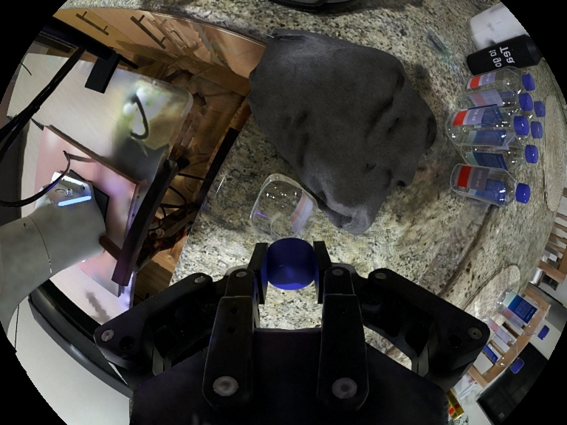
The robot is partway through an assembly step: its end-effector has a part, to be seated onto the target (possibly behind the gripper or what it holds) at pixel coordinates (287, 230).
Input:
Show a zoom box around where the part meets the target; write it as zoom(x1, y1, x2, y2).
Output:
zoom(240, 190, 340, 290)
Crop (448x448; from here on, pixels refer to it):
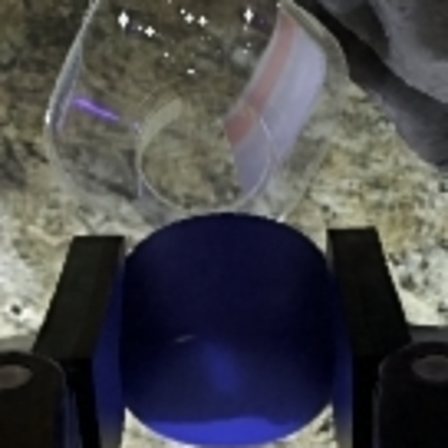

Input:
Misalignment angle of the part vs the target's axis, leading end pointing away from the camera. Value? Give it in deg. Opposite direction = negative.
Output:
-22

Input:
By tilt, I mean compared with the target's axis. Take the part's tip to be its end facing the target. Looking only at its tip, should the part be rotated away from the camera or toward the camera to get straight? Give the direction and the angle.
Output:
Away from the camera, 22°

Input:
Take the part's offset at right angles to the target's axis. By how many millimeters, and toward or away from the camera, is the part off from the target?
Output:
6.2 mm away from the camera.

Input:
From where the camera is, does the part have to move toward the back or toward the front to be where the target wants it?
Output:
front

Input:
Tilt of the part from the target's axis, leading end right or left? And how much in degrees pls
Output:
Right, 6°

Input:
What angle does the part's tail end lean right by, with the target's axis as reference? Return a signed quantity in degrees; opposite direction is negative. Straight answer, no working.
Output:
-6
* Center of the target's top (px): (210, 180)
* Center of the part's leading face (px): (225, 288)
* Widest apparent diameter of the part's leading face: 213 px
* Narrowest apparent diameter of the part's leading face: 143 px
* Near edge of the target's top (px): (198, 110)
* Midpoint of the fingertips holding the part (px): (227, 291)
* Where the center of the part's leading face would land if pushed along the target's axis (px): (213, 214)
